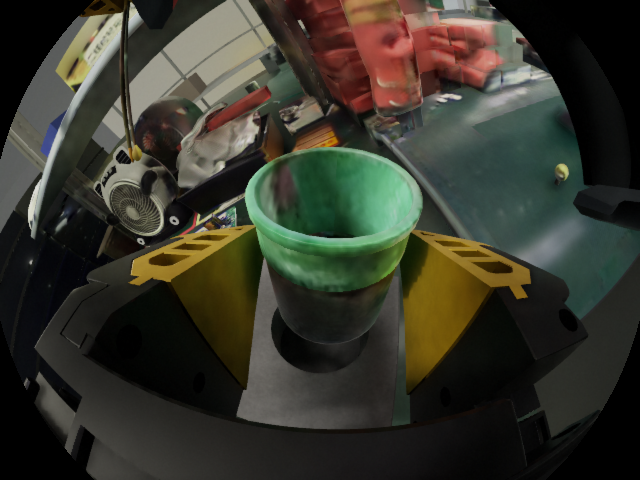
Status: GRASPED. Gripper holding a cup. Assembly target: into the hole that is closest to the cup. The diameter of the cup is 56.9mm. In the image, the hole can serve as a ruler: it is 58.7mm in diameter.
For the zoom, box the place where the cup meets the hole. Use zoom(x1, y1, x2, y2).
zoom(180, 140, 470, 430)
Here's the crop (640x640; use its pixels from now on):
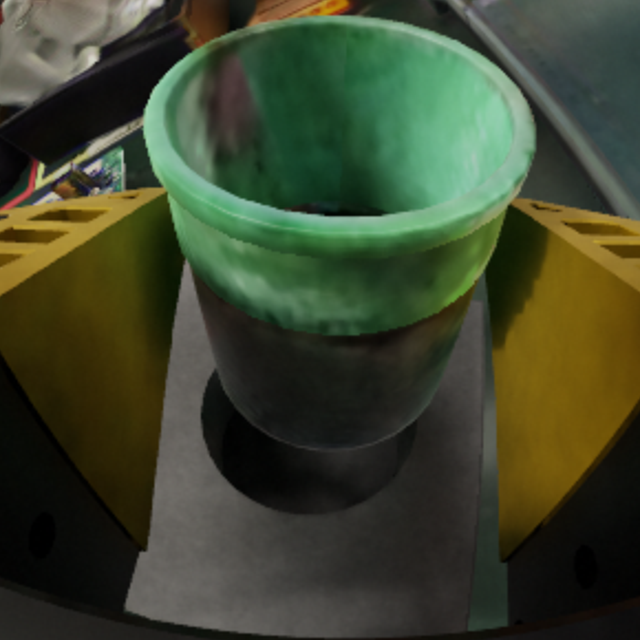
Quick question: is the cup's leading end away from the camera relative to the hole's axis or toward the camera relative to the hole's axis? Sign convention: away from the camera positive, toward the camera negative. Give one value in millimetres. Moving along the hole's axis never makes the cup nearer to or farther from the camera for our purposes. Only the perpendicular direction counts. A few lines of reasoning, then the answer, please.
Leading end at x=330, y=343, hole at x=309, y=409
Gap along the axis ≈ 19.0 mm
Pushed straight in, it lands at x=328, y=376
Its miss has a component of 33.1 px away from the camera
Scale that way ≈ 3.27 px/mm
Offset = 33.1 / 3.27 = 10.1 mm
Answer: 10.1
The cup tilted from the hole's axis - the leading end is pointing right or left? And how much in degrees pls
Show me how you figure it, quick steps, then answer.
Leading end at x=330, y=343
50 mm back along its center line: x=337, y=195
If it were straight, that would be at x=339, y=196
The difference has a component of 2.0 px left
At about 5.86 px/mm, that's 2.0 / 5.86 = 0.3 mm
Its tail end leans asin(0.3 / 50) = 0° that way
Answer: 0°
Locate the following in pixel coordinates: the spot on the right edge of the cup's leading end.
x=443, y=343
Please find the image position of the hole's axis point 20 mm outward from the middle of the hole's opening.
x=308, y=377
